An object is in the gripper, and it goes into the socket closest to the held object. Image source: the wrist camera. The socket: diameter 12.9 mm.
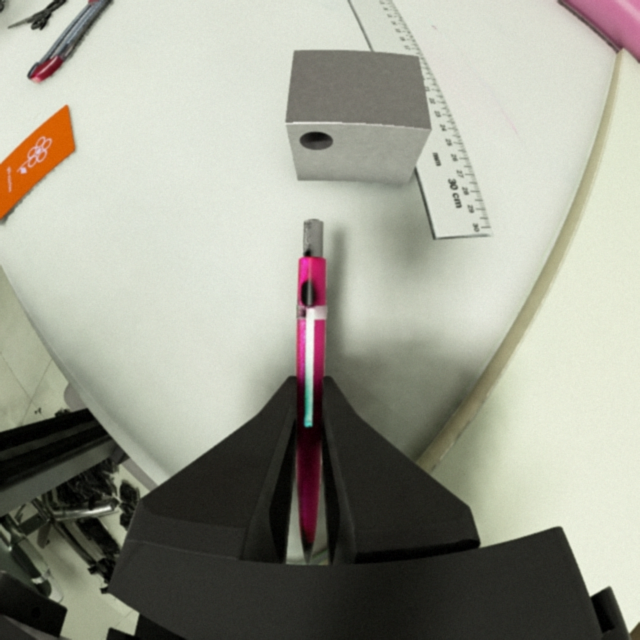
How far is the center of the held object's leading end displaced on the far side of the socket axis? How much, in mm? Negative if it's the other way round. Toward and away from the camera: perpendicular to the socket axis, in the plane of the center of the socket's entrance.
-2.3
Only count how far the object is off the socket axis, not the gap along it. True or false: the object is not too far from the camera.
True
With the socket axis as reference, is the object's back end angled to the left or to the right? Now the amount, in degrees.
1 degree right
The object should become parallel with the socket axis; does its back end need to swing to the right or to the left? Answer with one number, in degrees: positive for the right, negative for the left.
-1
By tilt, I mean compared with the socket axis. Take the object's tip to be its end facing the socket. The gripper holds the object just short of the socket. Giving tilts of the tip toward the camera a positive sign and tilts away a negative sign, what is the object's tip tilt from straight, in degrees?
+8°
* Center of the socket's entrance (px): (316,141)
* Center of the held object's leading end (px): (313,220)
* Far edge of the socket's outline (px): (315,150)
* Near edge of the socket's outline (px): (316,131)
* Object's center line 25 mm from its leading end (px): (311,293)
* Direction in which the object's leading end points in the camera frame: [0.02, -1.00, -0.07]
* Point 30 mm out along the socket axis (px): (313,210)
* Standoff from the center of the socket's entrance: 34.7 mm
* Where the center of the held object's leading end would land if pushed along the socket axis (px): (317,137)
